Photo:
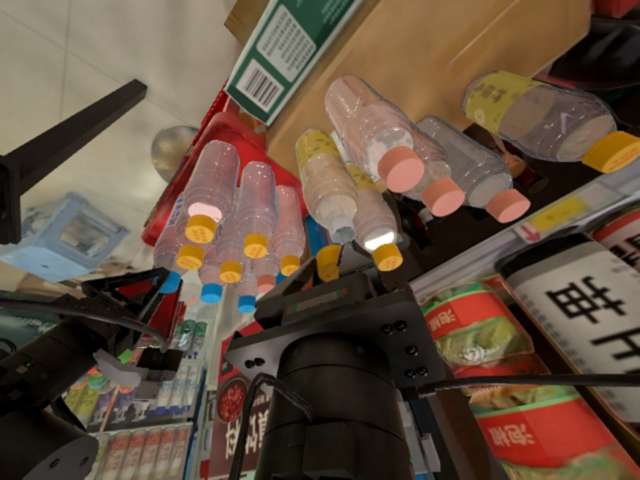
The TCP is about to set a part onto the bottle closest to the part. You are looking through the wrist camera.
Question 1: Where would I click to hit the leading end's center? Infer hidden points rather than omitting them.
(333, 256)
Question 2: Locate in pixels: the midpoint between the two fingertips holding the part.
(334, 256)
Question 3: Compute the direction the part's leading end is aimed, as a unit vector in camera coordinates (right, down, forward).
[-0.06, -0.70, 0.71]
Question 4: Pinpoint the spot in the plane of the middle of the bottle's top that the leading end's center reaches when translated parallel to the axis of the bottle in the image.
(329, 240)
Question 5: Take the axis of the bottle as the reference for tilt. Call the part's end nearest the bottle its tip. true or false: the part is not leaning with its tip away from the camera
false
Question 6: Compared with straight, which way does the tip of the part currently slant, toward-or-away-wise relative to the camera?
Away from the camera
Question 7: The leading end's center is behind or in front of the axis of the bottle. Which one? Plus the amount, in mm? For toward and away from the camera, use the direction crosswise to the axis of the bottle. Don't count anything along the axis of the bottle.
1 mm behind
